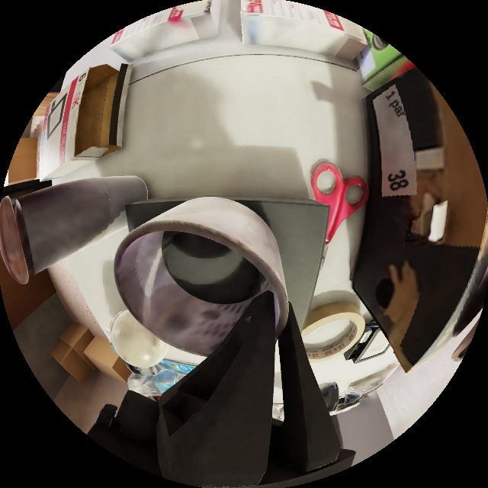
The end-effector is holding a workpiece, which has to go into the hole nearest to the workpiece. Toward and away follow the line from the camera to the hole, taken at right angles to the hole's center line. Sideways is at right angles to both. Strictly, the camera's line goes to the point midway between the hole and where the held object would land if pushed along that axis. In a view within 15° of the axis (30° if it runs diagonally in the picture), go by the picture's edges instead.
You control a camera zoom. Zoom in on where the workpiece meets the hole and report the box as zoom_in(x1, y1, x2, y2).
zoom_in(20, 100, 310, 390)
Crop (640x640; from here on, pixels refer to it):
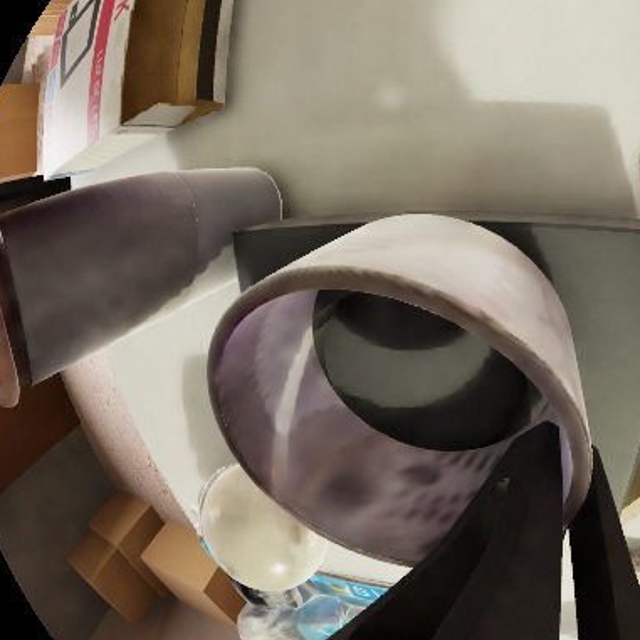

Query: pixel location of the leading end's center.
[427, 357]

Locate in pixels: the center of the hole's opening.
[403, 410]

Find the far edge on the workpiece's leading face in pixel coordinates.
[389, 443]

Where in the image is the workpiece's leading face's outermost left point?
[305, 296]

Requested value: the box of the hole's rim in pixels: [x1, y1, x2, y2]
[292, 287, 531, 497]

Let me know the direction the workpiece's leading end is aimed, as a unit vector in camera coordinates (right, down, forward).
[0.09, -0.42, 0.90]

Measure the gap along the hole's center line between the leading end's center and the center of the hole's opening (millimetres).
4.5

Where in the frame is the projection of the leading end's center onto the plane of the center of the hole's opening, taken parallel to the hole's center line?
[430, 350]

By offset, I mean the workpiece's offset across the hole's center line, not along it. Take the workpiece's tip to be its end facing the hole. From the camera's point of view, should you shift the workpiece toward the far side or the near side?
The far side

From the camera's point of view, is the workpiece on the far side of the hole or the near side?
The near side

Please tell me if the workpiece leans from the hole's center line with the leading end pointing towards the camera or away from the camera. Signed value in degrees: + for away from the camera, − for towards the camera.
-5
